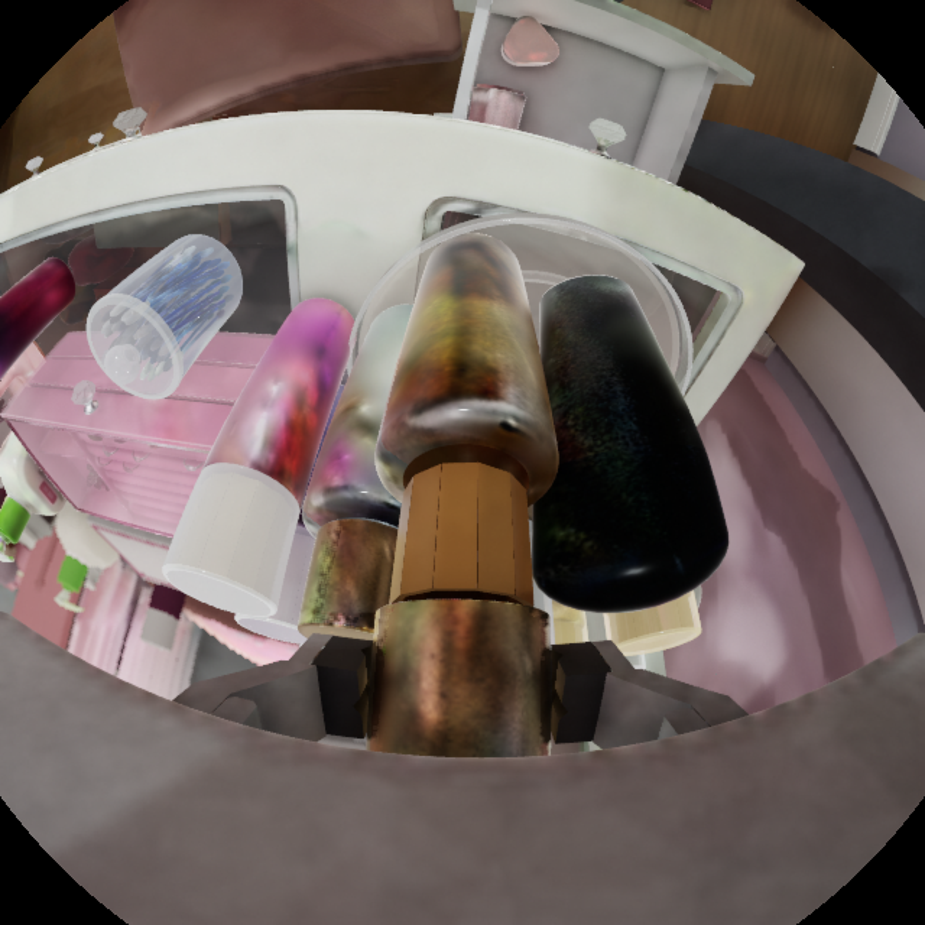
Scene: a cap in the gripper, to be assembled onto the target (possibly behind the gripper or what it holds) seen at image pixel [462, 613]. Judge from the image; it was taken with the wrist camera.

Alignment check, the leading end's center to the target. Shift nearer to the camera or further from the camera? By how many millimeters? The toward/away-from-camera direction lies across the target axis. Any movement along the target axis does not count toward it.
further, 2 mm
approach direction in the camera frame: [0.02, -0.78, 0.63]
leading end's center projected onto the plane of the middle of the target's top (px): (463, 611)

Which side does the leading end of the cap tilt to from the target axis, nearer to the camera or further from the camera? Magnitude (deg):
nearer, 5°

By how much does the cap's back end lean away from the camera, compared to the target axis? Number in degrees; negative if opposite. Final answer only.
5

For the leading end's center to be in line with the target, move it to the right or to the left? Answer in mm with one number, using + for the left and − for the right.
0
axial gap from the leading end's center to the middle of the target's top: 2 mm
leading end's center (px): (463, 620)
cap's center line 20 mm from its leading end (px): (460, 705)
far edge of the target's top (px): (461, 631)
